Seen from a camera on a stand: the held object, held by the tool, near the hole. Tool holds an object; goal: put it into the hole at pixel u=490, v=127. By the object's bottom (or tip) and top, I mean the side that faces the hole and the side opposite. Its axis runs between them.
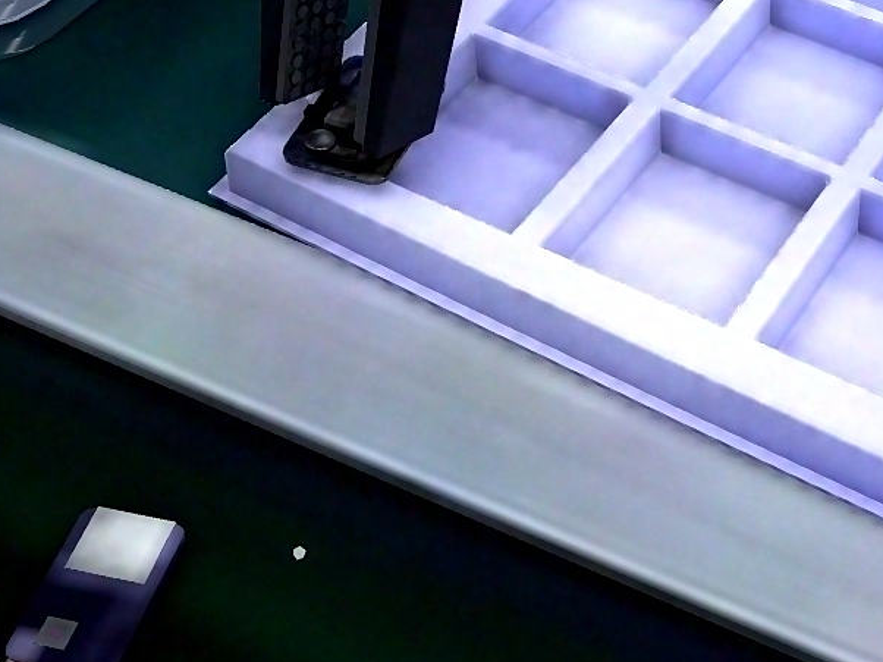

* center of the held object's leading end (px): (366, 119)
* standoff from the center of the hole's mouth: 2 mm
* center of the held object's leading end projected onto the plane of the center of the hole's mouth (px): (367, 126)
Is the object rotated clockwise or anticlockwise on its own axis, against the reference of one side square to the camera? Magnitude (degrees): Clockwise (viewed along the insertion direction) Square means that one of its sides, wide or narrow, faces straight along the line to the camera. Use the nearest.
29.7 deg clockwise
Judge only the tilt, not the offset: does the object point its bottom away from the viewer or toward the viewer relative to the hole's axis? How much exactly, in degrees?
1.4 deg away
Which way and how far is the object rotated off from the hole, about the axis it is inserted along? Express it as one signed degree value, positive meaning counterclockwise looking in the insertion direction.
+11.7°
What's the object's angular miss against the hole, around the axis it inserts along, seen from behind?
11.7 degrees counterclockwise
